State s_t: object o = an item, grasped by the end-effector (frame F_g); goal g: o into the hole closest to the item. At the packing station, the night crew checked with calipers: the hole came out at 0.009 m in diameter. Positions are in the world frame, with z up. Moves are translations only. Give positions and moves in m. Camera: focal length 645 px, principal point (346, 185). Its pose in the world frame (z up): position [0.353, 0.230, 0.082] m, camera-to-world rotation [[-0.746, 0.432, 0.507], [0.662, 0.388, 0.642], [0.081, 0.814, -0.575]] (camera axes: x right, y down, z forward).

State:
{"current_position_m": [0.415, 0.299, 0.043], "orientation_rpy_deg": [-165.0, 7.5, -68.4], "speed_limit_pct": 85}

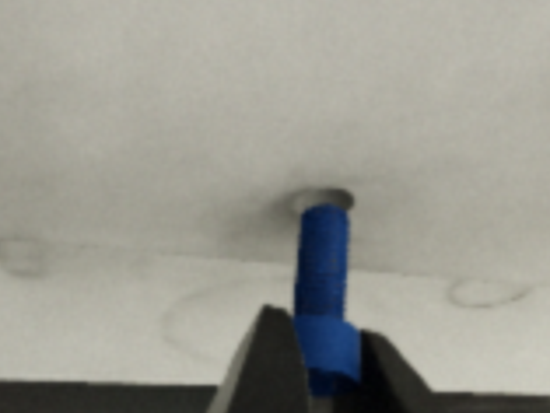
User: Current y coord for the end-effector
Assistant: 0.299

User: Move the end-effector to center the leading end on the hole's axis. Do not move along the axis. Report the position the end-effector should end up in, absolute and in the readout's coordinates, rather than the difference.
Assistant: [0.416, 0.301, 0.043]
